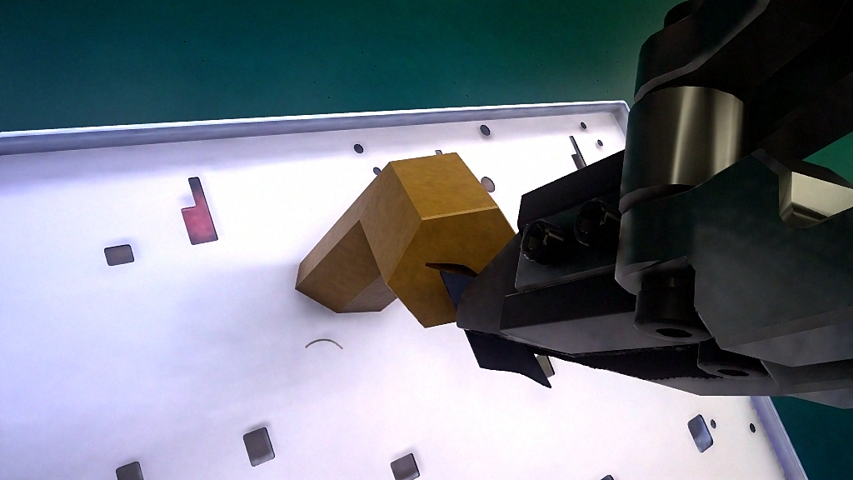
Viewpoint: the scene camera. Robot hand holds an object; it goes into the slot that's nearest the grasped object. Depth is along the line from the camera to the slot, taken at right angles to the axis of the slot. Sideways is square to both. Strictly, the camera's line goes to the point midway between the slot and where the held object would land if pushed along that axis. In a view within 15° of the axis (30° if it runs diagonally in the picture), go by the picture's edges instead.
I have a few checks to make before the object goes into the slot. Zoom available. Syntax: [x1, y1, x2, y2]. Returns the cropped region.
[380, 210, 580, 410]
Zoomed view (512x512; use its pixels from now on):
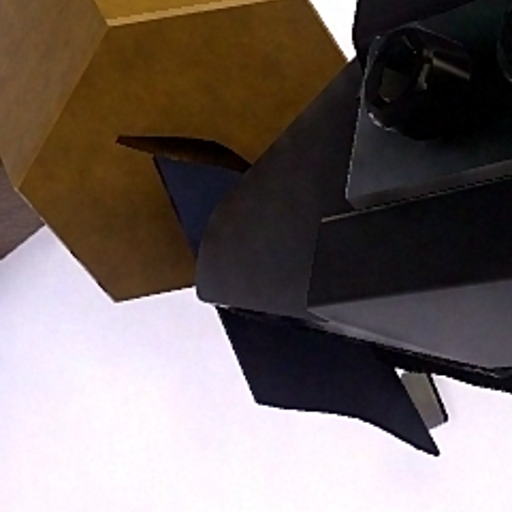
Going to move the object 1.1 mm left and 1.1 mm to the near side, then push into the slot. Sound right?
Not yet. Tilt the object's back end 3° right and 5° to the far side, pivoting on its leading end. Then make that move, and slide it straight in.
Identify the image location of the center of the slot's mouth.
(205, 155)
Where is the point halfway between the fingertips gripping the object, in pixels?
(273, 286)
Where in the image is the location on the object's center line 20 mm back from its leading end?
(304, 321)
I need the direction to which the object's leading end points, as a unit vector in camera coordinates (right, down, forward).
[-0.20, -0.47, 0.86]
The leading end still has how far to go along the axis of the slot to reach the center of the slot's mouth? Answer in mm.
3.2 mm
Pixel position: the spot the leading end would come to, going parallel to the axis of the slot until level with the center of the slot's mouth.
(222, 157)
